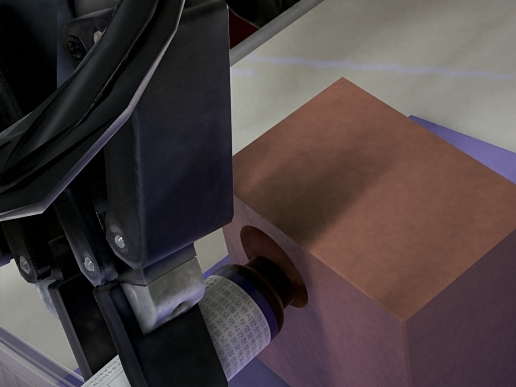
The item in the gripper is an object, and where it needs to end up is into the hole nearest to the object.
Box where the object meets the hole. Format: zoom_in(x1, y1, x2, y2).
zoom_in(150, 177, 360, 387)
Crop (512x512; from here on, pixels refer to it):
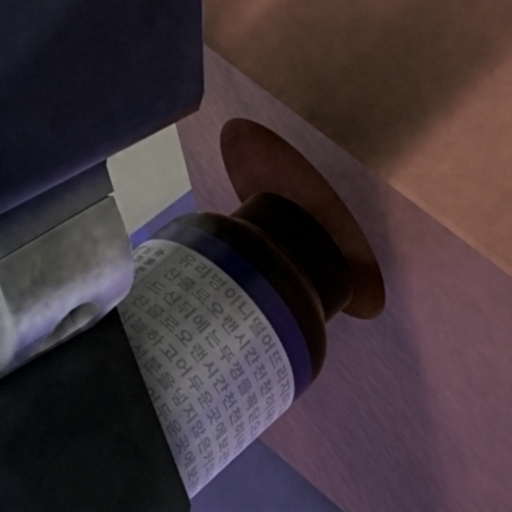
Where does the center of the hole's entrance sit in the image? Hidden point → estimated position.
(301, 219)
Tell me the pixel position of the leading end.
(298, 250)
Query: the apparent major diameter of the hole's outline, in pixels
247 px
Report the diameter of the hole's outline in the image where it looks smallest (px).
85 px
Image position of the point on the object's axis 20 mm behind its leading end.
(175, 361)
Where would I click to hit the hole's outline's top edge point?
(225, 122)
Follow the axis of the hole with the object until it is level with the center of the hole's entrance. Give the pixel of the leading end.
(314, 238)
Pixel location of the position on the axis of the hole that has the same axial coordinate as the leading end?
(285, 231)
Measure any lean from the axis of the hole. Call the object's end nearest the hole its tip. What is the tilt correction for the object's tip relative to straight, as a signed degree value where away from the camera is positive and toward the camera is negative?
-7.5°
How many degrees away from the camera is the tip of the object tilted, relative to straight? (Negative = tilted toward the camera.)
7.5°
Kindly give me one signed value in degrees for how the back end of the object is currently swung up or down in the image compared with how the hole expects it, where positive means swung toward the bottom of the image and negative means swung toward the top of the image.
+3.3°
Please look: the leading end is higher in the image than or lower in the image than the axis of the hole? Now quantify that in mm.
lower, 2.5 mm
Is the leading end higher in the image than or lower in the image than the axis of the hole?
lower
